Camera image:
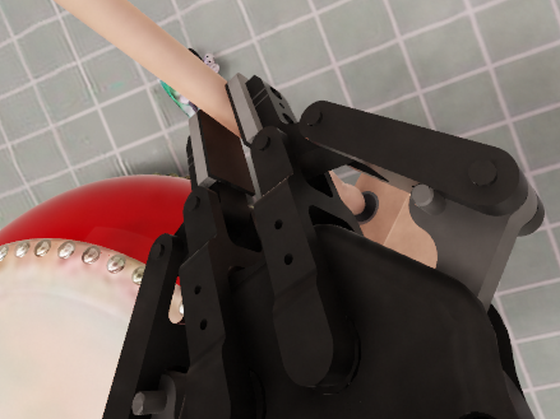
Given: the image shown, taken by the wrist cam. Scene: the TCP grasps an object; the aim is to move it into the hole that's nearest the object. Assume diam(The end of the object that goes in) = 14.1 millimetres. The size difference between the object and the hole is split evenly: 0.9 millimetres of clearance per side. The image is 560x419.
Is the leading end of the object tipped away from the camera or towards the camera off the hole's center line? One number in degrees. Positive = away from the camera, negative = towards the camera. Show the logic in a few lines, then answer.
Leading end at (360, 208)
50 mm back along its center line: (297, 160)
If it were straight, that would be at (297, 161)
The difference has a component of 0.4 px away from the camera
At about 1.21 px/mm, that's 0.4 / 1.21 = 0.3 mm
Its rear end leans asin(0.3 / 50) = 0° that way
Final answer: 0
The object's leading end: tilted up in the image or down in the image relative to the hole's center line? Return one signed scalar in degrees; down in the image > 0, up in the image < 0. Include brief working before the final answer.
Leading end at (360, 208)
50 mm back along its center line: (297, 160)
If it were straight, that would be at (297, 161)
The difference has a component of 1.1 px up in the image
At about 2.17 px/mm, that's 1.1 / 2.17 = 0.5 mm
Its rear end leans asin(0.5 / 50) = 1° that way, so its leading end points down in the image
Final answer: 1
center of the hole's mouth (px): (363, 207)
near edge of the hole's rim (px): (372, 214)
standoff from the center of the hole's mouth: 1.6 mm
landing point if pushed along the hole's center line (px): (362, 209)
